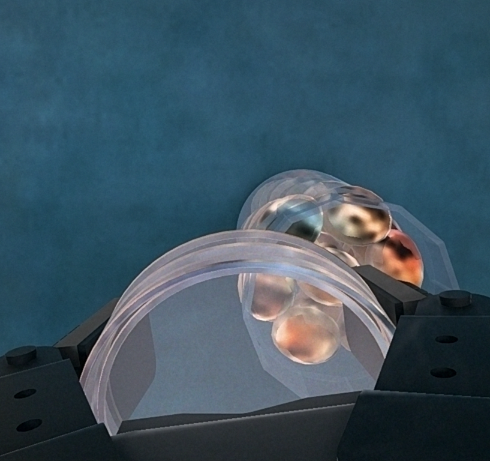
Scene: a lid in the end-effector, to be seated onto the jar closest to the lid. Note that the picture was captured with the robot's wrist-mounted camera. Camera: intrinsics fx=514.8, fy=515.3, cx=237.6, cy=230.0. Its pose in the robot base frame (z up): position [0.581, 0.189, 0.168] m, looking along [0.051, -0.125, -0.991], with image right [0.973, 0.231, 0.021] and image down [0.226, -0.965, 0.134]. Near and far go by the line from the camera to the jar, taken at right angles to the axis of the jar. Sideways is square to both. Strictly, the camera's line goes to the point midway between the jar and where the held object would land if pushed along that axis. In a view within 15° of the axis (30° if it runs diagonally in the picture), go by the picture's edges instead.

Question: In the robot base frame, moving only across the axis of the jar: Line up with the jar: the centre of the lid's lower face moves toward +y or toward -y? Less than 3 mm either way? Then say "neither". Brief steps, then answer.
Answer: Move to the right ≈ 24.9 mm, along [0.79, 0.61, 0.00]
Move further from the camera ≈ 3.4 mm, along [0.61, -0.79, 0.00]
y: 24.9 × 0.61 + 3.4 × -0.79 = 12.5 mm
Answer: +y
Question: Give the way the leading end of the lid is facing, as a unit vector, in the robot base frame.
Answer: [-0.04, 0.10, -0.99]
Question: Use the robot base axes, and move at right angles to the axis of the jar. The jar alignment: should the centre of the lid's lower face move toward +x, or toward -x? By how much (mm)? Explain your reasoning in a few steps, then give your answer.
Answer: Move to the right ≈ 24.9 mm, along [0.79, 0.61, 0.00]
Move further from the camera ≈ 3.4 mm, along [0.61, -0.79, 0.00]
x: 24.9 × 0.79 + 3.4 × 0.61 = 21.7 mm
Answer: +x, 21.7 mm
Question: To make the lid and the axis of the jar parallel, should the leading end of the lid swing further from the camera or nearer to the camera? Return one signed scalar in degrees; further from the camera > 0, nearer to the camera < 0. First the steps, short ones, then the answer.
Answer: Leading end at (247, 369)
10 mm back along its center line: (250, 398)
If it were straight, that would be at (250, 392)
The difference has a component of 5.6 px further from the camera
At about 5.57 px/mm, that's 5.6 / 5.57 = 1.0 mm
Its rear end leans asin(1.0 / 10) = 6° that way, so its leading end points nearer to the camera
Answer: 6
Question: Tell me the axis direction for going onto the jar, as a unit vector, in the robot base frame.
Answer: [0.00, 0.00, -1.00]
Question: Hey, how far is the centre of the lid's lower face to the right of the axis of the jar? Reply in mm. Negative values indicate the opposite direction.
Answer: -24.9
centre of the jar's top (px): (352, 306)
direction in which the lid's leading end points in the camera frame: [-0.03, -0.24, 0.97]
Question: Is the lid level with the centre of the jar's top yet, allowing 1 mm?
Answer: no
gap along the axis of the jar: 17.9 mm
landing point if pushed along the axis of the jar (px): (244, 337)
